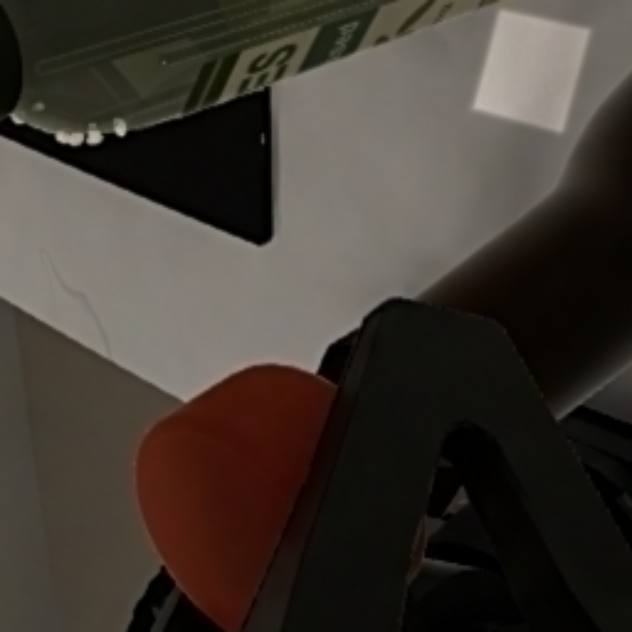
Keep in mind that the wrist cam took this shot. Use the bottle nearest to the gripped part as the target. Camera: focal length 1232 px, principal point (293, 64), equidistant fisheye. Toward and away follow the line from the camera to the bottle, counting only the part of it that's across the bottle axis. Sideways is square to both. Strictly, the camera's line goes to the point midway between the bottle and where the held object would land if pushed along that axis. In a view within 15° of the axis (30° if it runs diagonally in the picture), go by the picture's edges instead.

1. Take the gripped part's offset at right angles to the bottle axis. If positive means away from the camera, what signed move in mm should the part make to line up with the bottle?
+6.8 mm

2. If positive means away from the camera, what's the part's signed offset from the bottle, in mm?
-6.8 mm

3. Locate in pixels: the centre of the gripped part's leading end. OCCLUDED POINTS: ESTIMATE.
(319, 480)

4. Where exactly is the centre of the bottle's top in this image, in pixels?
(384, 432)

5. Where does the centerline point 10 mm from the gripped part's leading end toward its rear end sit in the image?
(256, 527)

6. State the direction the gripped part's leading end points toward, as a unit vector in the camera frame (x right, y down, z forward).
[0.66, -0.28, 0.70]

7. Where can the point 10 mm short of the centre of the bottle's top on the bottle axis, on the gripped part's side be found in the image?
(330, 470)

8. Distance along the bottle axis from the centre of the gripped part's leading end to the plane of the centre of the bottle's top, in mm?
17.2 mm

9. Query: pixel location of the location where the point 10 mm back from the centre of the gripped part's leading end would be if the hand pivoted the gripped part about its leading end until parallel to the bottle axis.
(255, 524)

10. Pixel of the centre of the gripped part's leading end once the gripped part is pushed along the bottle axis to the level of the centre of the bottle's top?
(415, 411)
